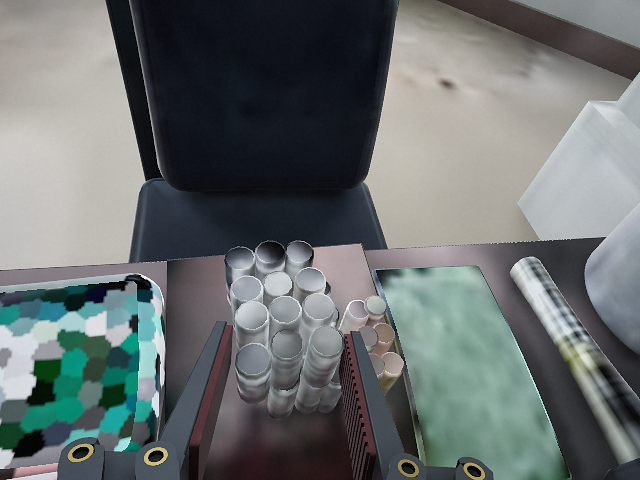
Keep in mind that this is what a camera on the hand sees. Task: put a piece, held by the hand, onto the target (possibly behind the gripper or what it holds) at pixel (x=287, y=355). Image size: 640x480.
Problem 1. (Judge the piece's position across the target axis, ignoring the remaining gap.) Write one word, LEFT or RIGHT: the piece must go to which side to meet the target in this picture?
RIGHT

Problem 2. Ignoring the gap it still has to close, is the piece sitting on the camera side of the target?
Yes

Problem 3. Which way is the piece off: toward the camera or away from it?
Toward the camera, 10 mm.
